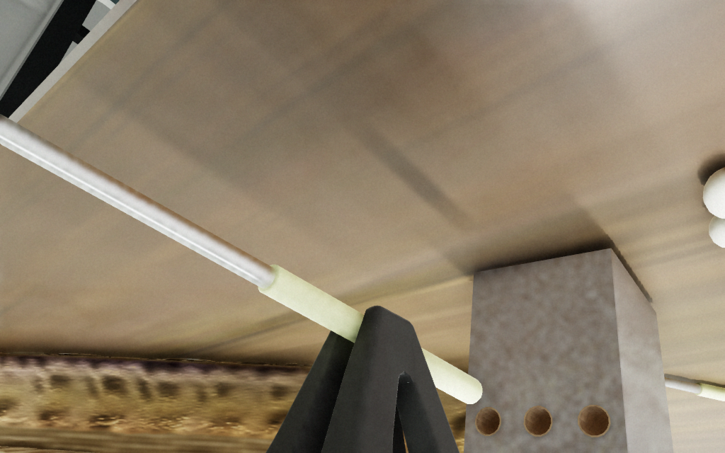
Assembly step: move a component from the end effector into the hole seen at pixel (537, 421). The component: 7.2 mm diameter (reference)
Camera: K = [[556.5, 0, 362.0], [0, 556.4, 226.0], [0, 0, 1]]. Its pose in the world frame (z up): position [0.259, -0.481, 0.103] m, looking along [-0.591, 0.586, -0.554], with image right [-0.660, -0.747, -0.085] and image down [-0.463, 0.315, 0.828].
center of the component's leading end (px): (474, 393)
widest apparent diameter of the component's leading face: 24 px
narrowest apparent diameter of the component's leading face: 20 px
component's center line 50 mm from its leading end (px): (363, 331)
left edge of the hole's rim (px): (525, 423)
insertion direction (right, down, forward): [0.60, 0.49, 0.63]
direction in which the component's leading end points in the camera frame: [0.63, 0.47, 0.62]
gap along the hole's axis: 21.0 mm
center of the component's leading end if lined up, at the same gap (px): (506, 400)
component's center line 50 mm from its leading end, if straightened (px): (369, 328)
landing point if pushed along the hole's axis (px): (507, 413)

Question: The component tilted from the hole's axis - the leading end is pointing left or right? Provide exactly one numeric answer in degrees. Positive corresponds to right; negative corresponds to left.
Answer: 2

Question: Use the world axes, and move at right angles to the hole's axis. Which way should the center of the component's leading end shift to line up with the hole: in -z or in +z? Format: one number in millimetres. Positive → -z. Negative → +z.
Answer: -3.2

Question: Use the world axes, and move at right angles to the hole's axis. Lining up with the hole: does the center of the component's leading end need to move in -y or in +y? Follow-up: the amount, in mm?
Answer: -y, 9.5 mm

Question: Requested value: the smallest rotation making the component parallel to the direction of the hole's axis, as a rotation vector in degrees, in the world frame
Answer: [0, 0, -2]

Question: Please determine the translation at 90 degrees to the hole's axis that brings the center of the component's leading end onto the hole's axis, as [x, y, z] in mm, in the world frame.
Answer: [-0.7, -9.5, 3.2]

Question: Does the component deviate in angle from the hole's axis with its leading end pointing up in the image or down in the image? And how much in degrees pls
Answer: 0°

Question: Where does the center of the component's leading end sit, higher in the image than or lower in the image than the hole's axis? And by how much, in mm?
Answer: higher, 4.2 mm

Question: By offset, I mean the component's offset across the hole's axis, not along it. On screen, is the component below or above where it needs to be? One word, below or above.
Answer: above
